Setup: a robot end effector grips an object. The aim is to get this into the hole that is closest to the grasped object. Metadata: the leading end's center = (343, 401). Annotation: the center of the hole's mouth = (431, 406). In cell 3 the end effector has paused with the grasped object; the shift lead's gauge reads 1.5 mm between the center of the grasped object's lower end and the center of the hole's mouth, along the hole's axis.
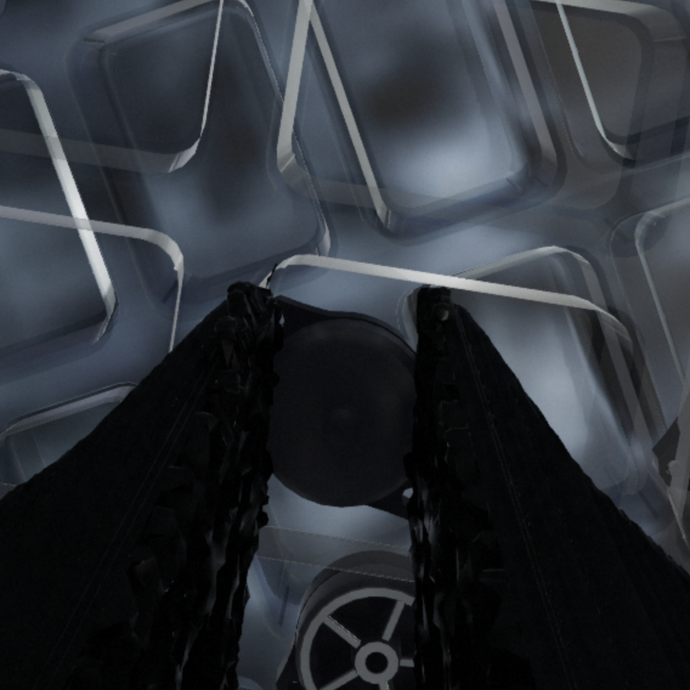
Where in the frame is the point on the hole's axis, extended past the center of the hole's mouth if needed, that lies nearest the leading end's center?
(432, 412)

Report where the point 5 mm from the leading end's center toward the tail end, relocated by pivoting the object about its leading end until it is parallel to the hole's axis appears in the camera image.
(342, 420)

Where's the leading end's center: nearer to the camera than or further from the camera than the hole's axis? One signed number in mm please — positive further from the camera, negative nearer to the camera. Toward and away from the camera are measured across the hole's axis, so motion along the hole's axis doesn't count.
-1.8

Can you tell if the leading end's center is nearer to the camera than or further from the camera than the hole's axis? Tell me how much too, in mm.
1.8 mm nearer

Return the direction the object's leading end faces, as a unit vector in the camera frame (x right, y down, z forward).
[0.02, 0.03, 1.00]

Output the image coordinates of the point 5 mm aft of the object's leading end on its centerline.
(342, 416)

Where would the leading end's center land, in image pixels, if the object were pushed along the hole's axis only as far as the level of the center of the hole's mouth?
(343, 396)

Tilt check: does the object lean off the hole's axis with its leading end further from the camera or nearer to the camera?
further

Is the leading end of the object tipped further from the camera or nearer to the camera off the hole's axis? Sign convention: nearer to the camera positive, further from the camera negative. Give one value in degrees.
-5
